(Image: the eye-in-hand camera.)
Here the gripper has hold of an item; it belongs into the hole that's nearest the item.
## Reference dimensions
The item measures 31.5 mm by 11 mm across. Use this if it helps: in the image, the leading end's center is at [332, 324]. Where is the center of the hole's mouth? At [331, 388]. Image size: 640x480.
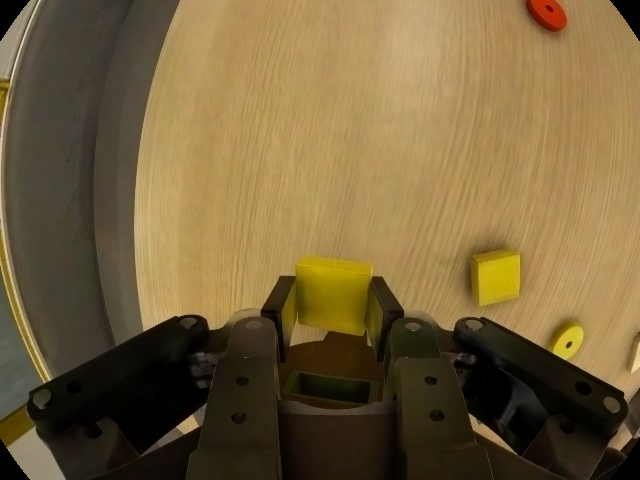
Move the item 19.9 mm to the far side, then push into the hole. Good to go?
Not yet. That move goes the wrong way. Swing the item's back end 7.0° to the far side, pivoting on its leading end. Turn it 4.4° counterclockwise, as seen from its back end. Move the item 19.9 mm to the near side. Then guide it straight in.
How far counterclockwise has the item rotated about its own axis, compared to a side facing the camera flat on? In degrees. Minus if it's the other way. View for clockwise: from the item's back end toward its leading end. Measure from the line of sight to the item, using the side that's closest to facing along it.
-14.7
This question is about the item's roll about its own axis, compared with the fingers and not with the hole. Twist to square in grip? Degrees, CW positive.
-16.4°
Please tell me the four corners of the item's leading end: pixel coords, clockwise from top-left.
[305, 312], [367, 323], [363, 337], [297, 324]
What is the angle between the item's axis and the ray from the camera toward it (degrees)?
51.8
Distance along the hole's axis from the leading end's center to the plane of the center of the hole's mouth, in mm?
23.0 mm
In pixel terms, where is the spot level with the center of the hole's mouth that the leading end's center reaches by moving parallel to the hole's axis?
[332, 361]
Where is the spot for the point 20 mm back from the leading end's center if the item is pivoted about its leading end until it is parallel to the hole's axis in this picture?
[333, 286]
